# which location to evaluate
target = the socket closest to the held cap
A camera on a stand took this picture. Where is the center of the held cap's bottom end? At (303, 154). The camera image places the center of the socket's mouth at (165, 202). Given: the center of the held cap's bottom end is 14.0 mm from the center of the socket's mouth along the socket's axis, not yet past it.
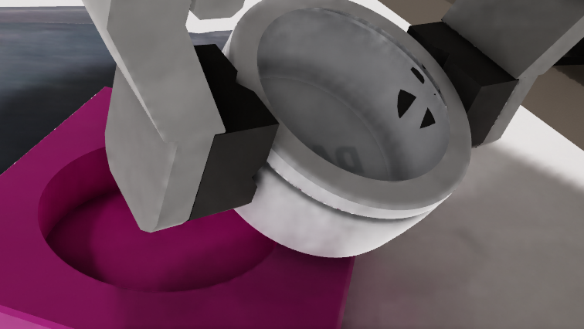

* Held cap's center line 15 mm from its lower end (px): (344, 101)
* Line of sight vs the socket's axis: 53°
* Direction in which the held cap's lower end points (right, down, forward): [-0.38, 0.64, 0.67]
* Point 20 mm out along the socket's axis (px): (172, 103)
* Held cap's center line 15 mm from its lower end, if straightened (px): (316, 74)
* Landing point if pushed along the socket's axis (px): (291, 222)
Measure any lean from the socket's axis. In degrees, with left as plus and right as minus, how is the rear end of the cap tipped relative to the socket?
-16°
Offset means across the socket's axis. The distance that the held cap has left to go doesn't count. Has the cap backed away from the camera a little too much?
No
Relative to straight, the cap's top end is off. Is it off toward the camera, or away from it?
toward
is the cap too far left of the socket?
no
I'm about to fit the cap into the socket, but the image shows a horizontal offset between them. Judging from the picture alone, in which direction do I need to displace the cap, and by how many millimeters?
Left, 22.6 mm.
